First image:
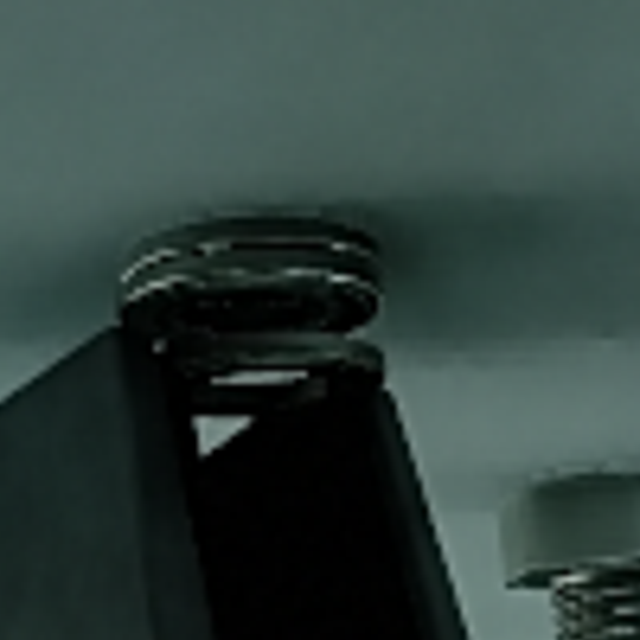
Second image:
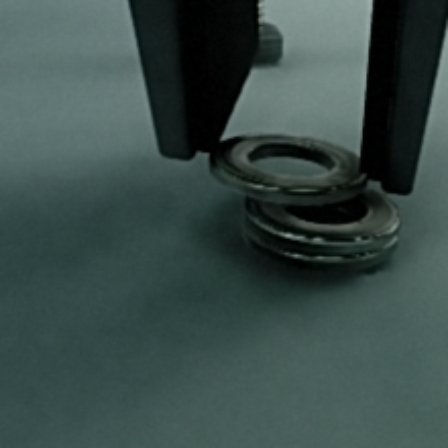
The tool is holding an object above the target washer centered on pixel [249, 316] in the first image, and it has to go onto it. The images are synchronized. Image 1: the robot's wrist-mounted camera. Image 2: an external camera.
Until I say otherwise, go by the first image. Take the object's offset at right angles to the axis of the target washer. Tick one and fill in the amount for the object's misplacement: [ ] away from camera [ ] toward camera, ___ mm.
Away from camera, 6 mm
